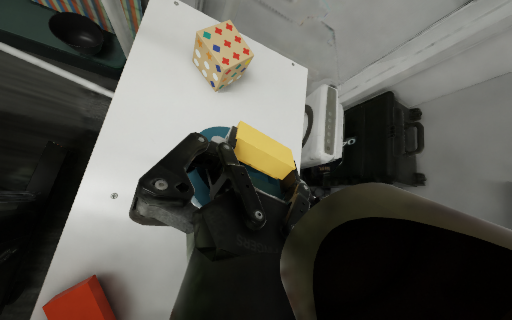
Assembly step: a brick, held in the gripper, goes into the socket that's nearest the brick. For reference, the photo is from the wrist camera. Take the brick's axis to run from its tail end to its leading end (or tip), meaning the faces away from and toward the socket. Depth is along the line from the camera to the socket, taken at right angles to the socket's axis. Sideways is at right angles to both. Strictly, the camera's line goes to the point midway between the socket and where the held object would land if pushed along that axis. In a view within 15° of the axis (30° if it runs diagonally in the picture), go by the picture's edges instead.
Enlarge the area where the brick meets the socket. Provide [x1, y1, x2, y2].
[210, 120, 310, 220]
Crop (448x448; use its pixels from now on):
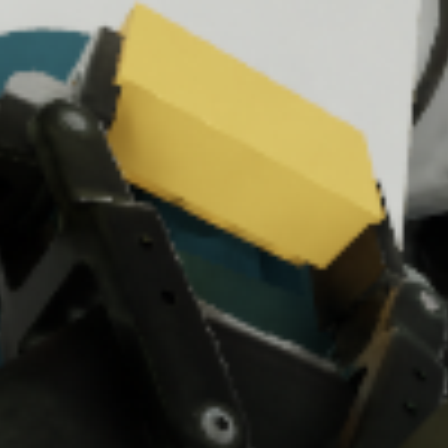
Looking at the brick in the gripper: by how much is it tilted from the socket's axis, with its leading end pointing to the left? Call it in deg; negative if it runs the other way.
+1
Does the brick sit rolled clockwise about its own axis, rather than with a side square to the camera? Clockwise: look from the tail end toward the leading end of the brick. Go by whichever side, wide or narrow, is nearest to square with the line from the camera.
no
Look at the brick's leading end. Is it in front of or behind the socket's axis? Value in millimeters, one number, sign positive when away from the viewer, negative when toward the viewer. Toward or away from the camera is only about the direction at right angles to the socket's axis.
+1.6
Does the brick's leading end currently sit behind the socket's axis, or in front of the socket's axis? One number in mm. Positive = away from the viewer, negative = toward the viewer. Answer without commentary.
+1.6
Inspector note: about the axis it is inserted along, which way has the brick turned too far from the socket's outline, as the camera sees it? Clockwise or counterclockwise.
clockwise
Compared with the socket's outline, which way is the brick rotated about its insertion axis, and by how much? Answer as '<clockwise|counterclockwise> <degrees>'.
clockwise 6
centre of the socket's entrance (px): (183, 202)
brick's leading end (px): (199, 179)
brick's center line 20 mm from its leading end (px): (248, 120)
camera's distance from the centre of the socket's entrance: 18.6 cm
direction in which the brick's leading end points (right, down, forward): [-0.53, 0.65, 0.54]
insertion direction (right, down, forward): [-0.53, 0.66, 0.53]
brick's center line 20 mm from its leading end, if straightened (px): (247, 119)
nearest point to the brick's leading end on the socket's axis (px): (198, 183)
